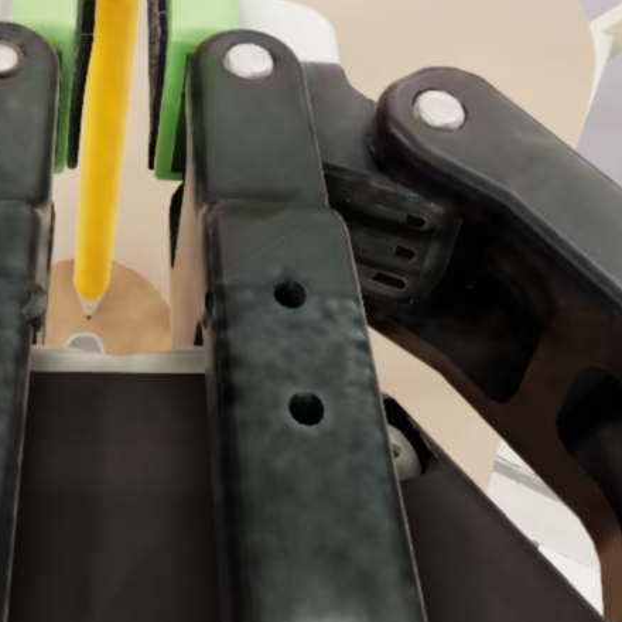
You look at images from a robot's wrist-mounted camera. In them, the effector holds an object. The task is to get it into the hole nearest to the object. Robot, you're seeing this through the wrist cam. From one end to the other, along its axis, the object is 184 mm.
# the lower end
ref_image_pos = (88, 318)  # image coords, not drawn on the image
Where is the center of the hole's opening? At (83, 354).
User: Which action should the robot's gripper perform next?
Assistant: Swing the object's tail end 3° left and 11° toward the bottom of the picture, pivoting on its lower end. Shift the object 1 mm left and 7 mm toward the bottom of the picture. Then guide it straight in.
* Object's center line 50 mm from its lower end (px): (97, 205)
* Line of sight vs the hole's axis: 11°
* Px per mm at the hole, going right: 4.6
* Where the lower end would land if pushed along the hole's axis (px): (88, 321)
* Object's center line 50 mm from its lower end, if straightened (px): (80, 255)
